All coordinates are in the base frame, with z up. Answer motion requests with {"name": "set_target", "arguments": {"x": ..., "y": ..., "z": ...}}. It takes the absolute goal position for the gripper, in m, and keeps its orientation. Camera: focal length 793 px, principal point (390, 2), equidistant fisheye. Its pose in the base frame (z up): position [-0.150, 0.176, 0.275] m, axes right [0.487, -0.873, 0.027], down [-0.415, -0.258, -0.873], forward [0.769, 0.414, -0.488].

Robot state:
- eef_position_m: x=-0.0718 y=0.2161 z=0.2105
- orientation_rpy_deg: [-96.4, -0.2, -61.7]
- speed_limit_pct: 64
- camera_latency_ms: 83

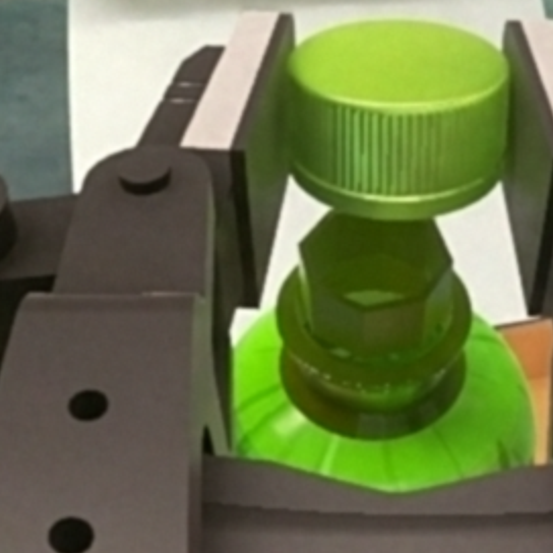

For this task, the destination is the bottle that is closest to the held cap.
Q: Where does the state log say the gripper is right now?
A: x=-0.0718 y=0.2161 z=0.2105

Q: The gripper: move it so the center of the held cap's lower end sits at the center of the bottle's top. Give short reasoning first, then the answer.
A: Now at x=-0.0718 y=0.2161 z=0.2105
Move by x=0.0001 y=0.0031 z=-0.0212
x: -0.0718 + 0.0001 = -0.0717
y: 0.2161 + 0.0031 = 0.2192
z: 0.2105 - 0.0212 = 0.1893
Answer: {"name": "set_target", "arguments": {"x": -0.0717, "y": 0.2192, "z": 0.1893}}
